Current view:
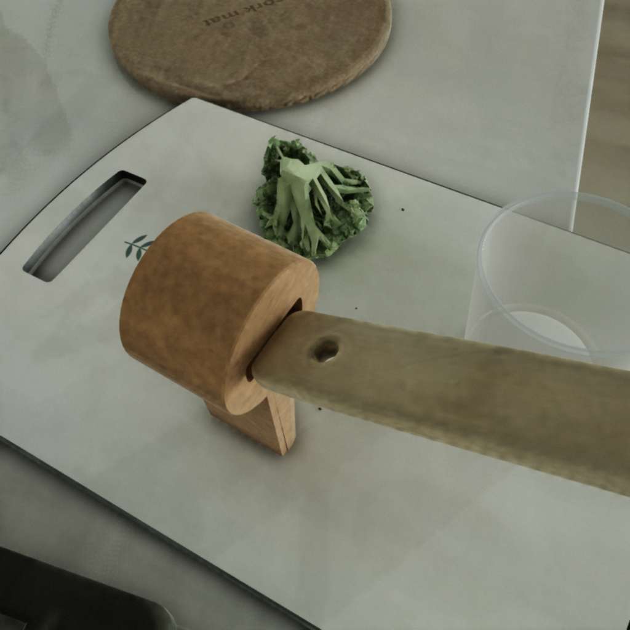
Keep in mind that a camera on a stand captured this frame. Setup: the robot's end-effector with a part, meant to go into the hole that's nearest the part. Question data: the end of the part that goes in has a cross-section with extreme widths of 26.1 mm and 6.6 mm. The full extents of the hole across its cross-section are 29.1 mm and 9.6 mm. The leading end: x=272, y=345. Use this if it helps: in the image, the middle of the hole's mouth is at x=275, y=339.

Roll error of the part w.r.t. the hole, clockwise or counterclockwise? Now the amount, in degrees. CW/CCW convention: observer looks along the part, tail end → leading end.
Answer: Clockwise, 1°

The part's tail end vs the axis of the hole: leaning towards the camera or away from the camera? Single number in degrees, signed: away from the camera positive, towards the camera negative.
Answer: -22

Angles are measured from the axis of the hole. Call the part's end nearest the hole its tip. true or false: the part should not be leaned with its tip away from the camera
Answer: true

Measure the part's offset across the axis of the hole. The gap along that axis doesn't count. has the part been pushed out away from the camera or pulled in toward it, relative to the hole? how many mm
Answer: pulled in toward the camera, 5.6 mm

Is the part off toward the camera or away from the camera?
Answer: toward the camera

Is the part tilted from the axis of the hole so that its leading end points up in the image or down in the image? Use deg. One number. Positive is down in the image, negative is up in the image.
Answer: 11

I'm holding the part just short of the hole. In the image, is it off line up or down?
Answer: down

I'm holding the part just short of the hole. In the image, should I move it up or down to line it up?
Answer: up
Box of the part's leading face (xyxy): [247, 313, 295, 377]
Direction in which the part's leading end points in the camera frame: [-0.77, -0.15, 0.61]
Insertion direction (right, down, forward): [-0.85, -0.42, 0.30]
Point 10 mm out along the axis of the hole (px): x=304, y=354
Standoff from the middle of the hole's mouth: 2.0 mm
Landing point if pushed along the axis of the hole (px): x=266, y=341
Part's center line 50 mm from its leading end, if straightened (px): x=435, y=431
